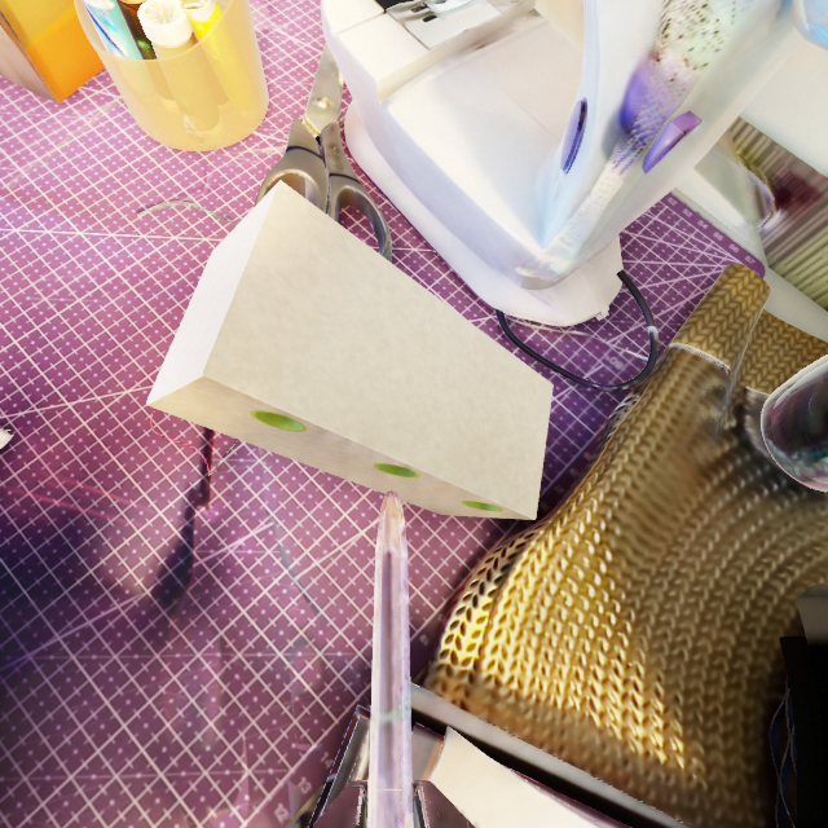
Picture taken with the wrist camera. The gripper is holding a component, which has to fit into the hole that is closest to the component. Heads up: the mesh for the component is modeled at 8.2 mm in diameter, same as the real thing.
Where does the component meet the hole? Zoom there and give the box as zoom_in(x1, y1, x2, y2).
zoom_in(310, 430, 480, 600)
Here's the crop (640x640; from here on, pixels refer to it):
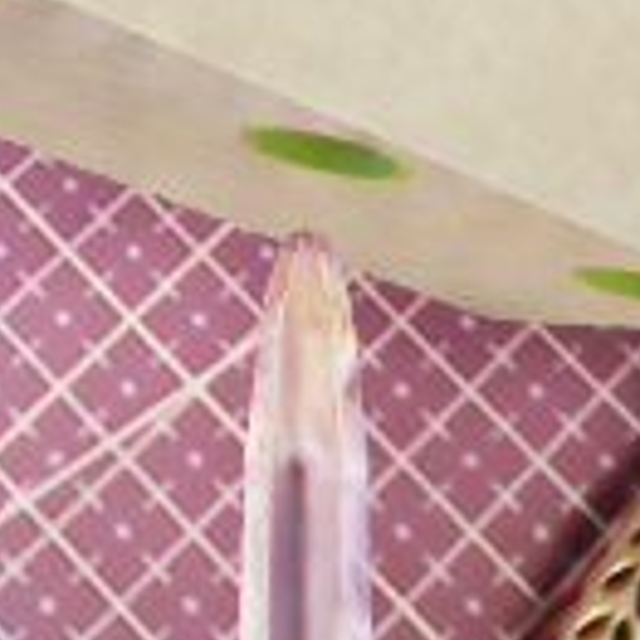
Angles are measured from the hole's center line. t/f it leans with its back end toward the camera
true
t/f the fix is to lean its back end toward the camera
false
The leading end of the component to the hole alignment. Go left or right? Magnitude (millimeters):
0.0 mm
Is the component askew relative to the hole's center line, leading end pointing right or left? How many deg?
11° left
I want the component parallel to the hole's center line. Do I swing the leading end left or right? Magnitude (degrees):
11° right
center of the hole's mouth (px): [325, 154]
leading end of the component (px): [307, 230]
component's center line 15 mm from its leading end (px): [306, 418]
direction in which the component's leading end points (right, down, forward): [-0.03, -0.76, 0.65]
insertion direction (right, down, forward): [0.21, -0.92, 0.33]
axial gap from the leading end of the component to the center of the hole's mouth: 5.9 mm
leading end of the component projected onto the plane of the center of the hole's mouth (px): [325, 154]
